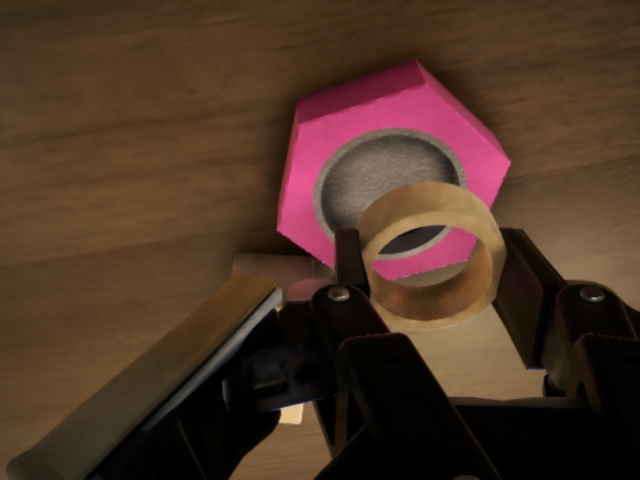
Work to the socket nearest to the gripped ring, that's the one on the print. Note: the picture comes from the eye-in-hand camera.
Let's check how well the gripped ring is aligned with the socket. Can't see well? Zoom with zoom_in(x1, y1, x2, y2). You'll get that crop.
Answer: zoom_in(210, 10, 570, 370)
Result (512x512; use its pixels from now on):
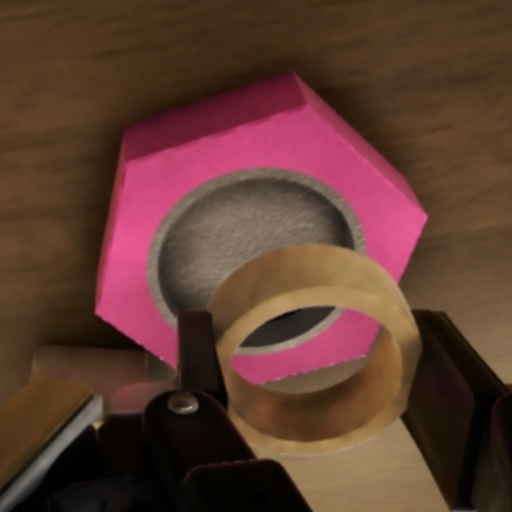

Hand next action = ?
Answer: Shift the gripped ring 0.6 cm left and 0.4 cm towards the camera. Then slide it straight in.
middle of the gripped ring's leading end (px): [302, 330]
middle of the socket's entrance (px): [256, 268]
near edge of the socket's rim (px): [233, 182]
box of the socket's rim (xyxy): [157, 178, 354, 347]
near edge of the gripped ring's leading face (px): [281, 246]
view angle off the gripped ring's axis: 38°
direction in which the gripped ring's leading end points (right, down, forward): [-0.01, -0.59, 0.81]
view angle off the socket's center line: 33°
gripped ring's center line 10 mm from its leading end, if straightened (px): [310, 361]
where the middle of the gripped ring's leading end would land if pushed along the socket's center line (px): [286, 274]
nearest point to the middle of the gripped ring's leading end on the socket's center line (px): [268, 324]
